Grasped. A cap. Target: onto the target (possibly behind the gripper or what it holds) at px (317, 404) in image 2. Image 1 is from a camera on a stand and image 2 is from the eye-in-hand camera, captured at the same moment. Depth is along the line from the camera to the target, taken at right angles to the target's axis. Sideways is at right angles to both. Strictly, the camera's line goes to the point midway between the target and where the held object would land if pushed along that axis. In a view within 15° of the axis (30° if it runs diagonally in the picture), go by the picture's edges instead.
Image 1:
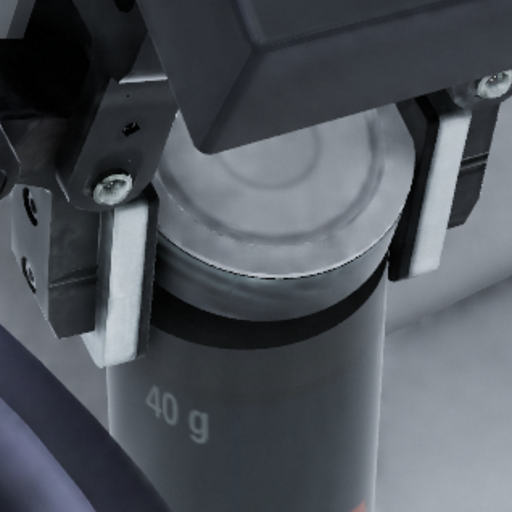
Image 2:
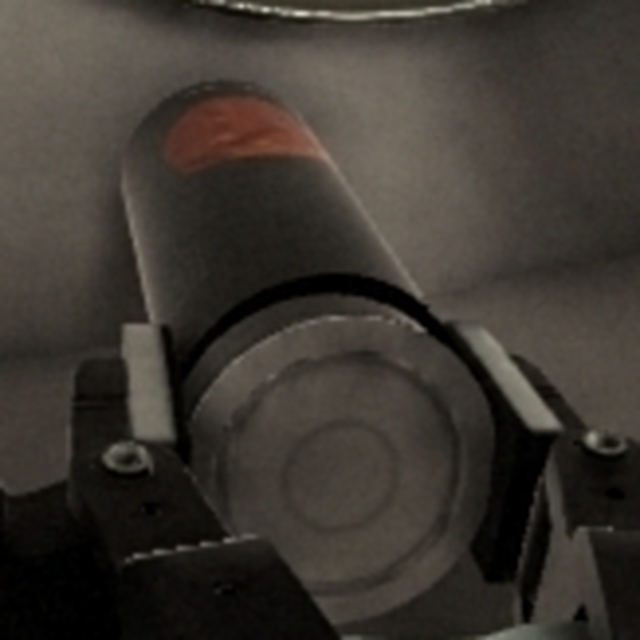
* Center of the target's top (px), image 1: (244, 239)
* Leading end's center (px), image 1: (252, 189)
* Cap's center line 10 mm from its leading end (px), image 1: (263, 152)
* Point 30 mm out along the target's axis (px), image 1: (245, 82)
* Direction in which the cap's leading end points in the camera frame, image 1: [-0.16, 0.46, 0.87]
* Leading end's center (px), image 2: (319, 444)
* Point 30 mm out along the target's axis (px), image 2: (372, 541)
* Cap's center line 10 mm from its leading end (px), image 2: (336, 470)
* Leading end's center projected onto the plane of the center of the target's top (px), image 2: (306, 409)
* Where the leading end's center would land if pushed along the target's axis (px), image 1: (252, 232)

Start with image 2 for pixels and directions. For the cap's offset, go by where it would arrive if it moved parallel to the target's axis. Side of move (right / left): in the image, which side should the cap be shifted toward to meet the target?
Right

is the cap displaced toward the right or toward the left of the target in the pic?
toward the left

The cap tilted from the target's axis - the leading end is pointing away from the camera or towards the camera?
Away

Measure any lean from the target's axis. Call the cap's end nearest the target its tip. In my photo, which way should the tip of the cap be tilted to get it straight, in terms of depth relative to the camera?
Toward the camera

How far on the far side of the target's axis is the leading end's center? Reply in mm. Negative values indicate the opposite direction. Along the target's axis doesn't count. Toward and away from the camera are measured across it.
0.1

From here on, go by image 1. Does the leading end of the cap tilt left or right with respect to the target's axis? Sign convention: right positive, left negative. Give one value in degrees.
-8

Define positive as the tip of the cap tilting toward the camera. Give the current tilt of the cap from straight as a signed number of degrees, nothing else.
-14

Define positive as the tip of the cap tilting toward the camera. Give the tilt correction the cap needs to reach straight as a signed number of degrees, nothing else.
14
